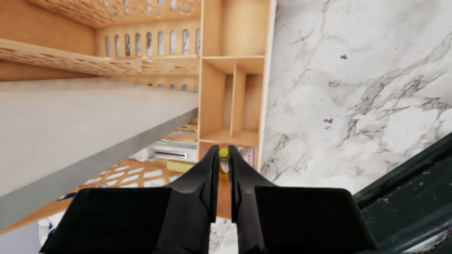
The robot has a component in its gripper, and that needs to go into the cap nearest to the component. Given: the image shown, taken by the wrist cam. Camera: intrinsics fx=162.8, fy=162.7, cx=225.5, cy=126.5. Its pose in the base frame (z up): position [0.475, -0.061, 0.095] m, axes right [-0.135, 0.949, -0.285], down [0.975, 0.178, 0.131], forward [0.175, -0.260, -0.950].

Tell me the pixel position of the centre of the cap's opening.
(223, 171)
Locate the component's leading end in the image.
(225, 169)
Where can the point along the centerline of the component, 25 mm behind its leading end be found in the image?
(225, 167)
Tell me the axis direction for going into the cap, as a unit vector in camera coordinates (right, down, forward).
[-0.04, 0.59, 0.81]
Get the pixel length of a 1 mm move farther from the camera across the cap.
0.7
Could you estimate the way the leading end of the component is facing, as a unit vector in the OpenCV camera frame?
[0.02, 0.38, 0.92]
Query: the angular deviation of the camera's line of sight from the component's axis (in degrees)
8
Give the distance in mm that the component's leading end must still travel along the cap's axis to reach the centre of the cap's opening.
Hard to tell from this far: about 1 to 26 mm. A closer look would help.
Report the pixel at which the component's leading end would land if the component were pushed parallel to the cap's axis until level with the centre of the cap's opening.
(225, 171)
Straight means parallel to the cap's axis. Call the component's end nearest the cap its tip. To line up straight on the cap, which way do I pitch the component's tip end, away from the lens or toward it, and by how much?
Toward the lens, 14°
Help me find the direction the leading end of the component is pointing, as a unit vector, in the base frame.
[0.53, -0.16, -0.83]
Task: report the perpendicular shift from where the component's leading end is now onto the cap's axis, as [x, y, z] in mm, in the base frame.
[0.6, -2.4, 1.1]
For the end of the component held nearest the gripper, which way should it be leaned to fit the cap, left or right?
right
